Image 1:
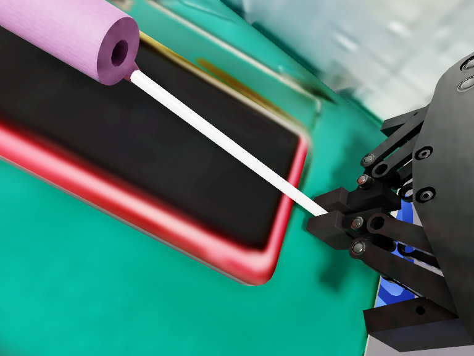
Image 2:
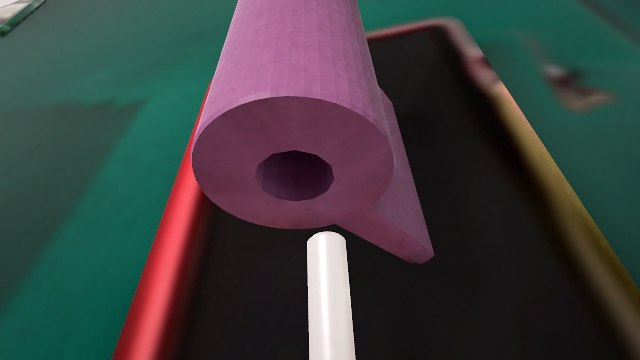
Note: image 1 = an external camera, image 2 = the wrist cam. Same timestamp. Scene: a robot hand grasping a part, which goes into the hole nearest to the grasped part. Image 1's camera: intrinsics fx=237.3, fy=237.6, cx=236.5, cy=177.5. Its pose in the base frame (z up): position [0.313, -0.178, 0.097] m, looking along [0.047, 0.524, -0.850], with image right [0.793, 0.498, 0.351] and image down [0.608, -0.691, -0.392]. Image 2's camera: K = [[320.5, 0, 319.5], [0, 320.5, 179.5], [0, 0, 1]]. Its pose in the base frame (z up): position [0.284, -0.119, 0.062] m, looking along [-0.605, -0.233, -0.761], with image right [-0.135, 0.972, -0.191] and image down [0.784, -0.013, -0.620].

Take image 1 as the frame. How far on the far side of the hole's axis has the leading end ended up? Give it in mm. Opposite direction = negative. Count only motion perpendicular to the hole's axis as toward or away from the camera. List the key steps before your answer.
Image 1: leading end at [133, 74], hole at [120, 53]
Image 2: leading end at [326, 236], hole at [294, 178]
Let g be the gap along the axis, d the offset away from image 1's camera, and s the offset downward in image 1
s ≈ 3.7 mm
In image 1 it looks 6.0 mm out along the axis: 0.9 g + 0.44 d - 0.01 s = 6.0
In image 2 it looks 4.0 mm across the axis (right is positive): 0.83 d - 0.55 s = 4.0
Solving: g = 3.2 mm, d = 7.3 mm
=> 7.3
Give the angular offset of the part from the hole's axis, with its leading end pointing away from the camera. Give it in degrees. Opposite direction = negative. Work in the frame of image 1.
-6
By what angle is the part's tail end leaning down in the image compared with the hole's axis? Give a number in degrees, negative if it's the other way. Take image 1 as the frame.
7
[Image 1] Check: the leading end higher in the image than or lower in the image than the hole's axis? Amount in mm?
Lower, 3.7 mm
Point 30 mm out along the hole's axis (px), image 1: [204, 103]
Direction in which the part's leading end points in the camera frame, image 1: [-0.79, -0.56, -0.26]
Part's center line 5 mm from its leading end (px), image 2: [328, 277]
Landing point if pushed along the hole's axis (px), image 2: [325, 214]
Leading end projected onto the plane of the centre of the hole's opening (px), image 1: [125, 69]
